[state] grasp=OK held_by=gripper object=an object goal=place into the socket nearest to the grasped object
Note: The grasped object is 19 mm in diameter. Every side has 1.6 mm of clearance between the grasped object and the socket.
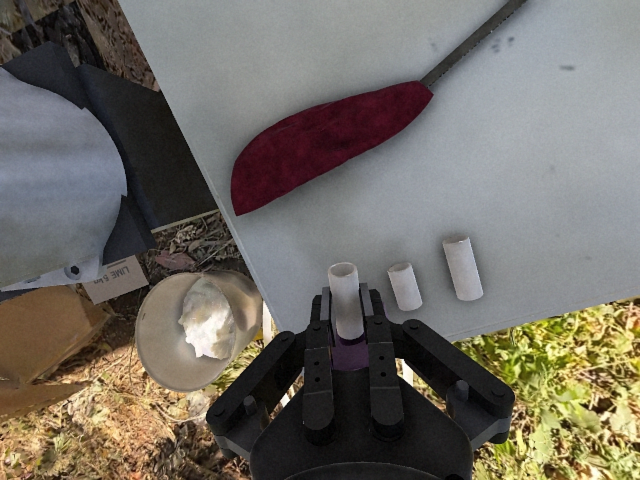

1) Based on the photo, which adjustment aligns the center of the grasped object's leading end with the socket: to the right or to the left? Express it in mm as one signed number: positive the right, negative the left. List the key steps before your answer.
Leading end at [350, 329], socket at [353, 336]
Gap along the axis ≈ 6.5 mm
Pushed straight in, it lands at [353, 337]
Its miss has a component of 0.9 px to the left
Scale that way ≈ 1.38 px/mm
Offset = 0.9 / 1.38 = 0.7 mm
Answer: 0.7

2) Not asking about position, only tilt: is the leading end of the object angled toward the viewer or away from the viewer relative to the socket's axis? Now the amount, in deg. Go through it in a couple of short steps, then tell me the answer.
If it were straight, the object would be seen about 62° from end-on
It's seen about 49° from end-on
Its rear end leans 62 - 49 = 13° toward the viewer, so its leading end points away from the viewer
Answer: 13 degrees away

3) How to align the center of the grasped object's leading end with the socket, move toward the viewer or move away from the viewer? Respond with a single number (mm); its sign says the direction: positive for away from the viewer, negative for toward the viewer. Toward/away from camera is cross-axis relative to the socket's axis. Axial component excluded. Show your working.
Leading end at [350, 329], socket at [353, 336]
Gap along the axis ≈ 6.5 mm
Pushed straight in, it lands at [353, 337]
Its miss has a component of 1.1 px toward the viewer
Scale that way ≈ 0.72 px/mm
Offset = 1.1 / 0.72 = 1.5 mm
Answer: 1.5
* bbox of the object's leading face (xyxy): [337, 321, 364, 339]
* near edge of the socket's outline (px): [356, 344]
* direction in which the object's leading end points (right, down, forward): [0.15, 0.90, 0.41]
